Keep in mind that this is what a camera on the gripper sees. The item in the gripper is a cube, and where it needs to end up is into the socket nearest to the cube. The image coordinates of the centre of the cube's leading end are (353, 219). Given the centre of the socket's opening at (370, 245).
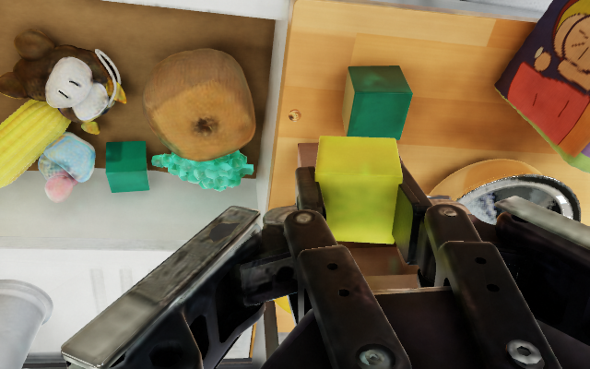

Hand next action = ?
Roll the cube 9.3° anticlockwise, as seen from its back end. Shift the cube 8.0 mm to the right. Then slide it straight in.

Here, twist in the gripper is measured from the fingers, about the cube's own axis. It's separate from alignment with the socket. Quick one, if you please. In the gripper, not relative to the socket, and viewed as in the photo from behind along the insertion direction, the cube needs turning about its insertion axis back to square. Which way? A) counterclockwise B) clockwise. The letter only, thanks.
A

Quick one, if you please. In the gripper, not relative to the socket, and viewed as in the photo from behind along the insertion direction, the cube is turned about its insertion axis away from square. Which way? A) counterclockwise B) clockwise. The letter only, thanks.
B
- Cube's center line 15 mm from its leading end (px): (355, 187)
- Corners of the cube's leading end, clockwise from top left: (318, 197), (388, 200), (394, 245), (313, 240)
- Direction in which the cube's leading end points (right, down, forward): [0.02, 0.84, 0.54]
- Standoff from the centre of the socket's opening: 13.2 mm
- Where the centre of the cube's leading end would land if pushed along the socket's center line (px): (351, 243)
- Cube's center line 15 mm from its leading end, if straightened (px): (356, 188)
